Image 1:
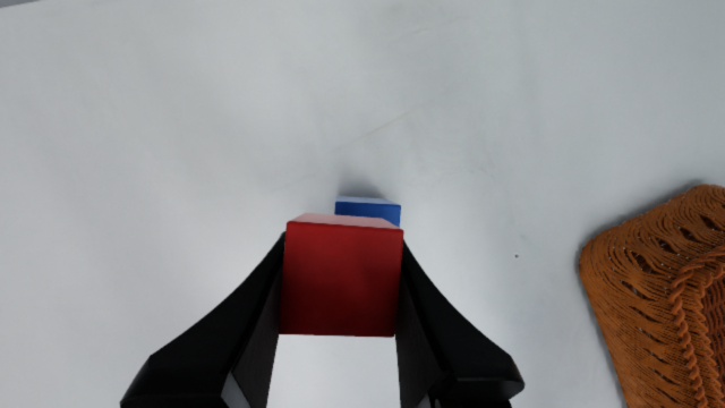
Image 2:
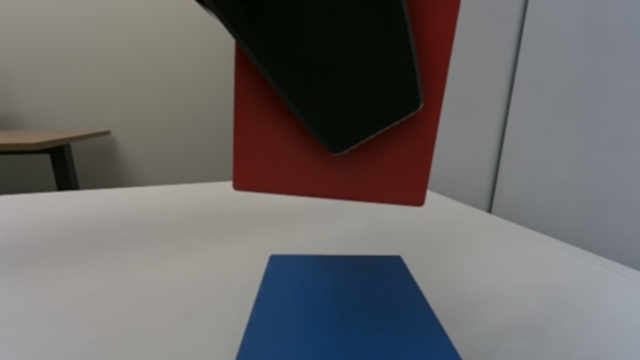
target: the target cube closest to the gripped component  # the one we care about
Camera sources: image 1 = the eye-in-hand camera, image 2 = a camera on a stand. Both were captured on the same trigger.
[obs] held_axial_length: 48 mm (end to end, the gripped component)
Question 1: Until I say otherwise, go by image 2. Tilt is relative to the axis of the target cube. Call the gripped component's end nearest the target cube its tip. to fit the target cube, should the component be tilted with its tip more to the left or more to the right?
right
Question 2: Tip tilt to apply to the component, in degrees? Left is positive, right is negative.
-4.1°
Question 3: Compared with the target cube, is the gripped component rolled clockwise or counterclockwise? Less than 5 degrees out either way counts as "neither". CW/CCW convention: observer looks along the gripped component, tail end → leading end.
neither
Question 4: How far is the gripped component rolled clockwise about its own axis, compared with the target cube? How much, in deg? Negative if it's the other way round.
1.5
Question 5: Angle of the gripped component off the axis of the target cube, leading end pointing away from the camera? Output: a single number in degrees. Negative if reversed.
-1.4
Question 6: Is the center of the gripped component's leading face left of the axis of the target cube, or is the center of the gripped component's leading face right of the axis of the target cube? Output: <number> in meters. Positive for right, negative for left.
-0.0054
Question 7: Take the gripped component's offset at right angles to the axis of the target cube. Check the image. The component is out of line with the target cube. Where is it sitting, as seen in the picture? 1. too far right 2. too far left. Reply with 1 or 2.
2
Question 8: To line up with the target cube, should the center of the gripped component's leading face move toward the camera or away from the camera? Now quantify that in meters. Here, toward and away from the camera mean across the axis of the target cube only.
toward, 0.0185 m
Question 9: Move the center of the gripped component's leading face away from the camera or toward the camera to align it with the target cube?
toward
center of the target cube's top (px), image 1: (366, 236)
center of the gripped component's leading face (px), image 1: (341, 252)
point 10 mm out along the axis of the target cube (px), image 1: (368, 239)
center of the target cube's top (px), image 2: (341, 296)
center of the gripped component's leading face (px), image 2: (327, 178)
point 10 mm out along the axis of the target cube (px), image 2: (342, 264)
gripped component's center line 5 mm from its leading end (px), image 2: (328, 163)
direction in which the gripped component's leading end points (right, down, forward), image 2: [-0.09, 0.97, 0.22]
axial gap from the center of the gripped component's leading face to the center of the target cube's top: 0.0292 m
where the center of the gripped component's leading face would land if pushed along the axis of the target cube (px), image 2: (325, 260)
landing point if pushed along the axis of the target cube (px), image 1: (340, 240)
